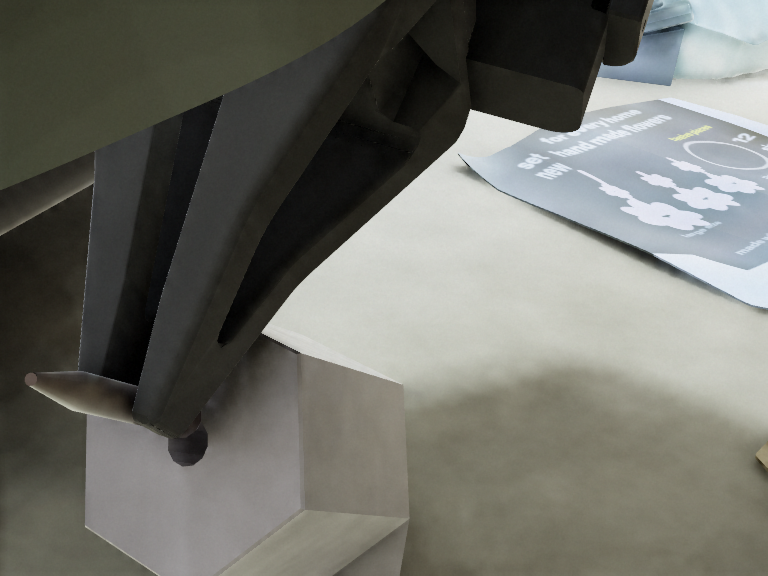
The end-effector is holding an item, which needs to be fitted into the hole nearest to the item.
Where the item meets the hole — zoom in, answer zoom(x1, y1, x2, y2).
zoom(40, 280, 320, 560)
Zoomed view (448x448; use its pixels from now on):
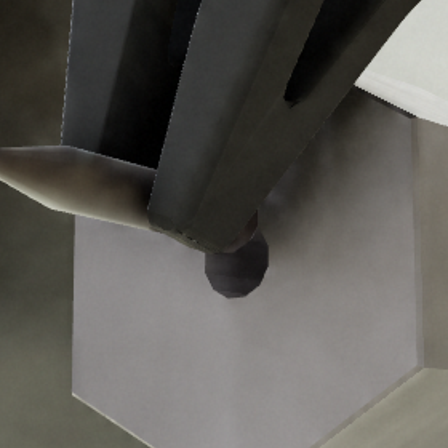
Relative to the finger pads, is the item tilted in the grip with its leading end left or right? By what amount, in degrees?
1° right
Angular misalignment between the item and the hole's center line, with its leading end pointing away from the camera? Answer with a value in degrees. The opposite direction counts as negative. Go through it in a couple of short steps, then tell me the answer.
If it were straight, the item would be seen about 36° from end-on
It's seen about 20° from end-on
Its tail end leans 36 - 20 = 16° towards the camera, so its leading end points away from the camera
=> 16
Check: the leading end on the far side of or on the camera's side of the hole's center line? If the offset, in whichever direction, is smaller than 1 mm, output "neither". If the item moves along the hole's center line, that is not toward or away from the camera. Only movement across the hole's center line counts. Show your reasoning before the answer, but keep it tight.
Leading end at (230, 219), hole at (236, 259)
Gap along the axis ≈ 3.3 mm
Pushed straight in, it lands at (249, 222)
Its miss has a component of 6.0 px towards the camera
Scale that way ≈ 8.06 px/mm
Offset = 6.0 / 8.06 = 0.7 mm
=> neither
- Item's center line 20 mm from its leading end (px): (156, 200)
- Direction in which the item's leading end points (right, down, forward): [0.18, 0.19, 0.97]
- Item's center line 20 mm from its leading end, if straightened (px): (103, 195)
